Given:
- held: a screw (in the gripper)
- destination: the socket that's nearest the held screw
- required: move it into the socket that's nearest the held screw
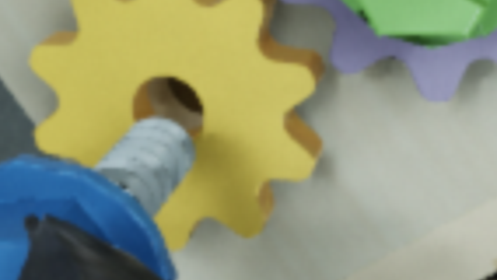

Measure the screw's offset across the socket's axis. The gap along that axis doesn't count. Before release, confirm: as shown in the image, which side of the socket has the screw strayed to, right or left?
Right
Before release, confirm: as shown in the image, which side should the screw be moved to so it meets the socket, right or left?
Left
